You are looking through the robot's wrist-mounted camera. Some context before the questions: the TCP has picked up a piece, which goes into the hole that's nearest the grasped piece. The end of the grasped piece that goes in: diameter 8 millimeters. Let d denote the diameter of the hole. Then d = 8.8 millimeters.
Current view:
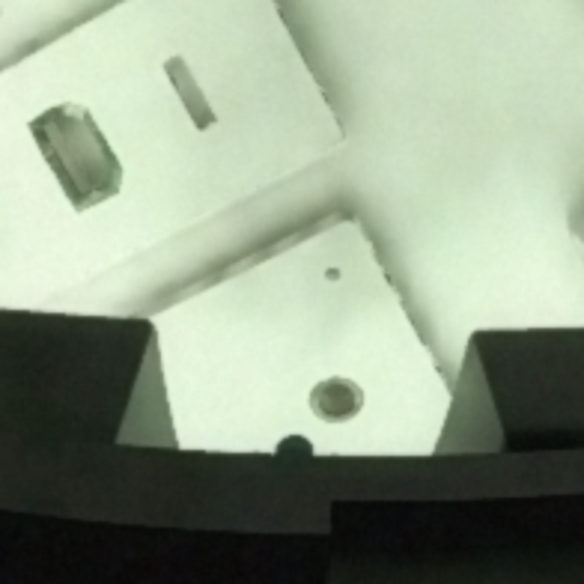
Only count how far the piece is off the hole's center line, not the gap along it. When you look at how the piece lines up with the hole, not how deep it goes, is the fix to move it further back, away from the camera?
Yes
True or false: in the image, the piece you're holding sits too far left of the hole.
True
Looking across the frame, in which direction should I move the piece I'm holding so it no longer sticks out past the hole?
To the right.
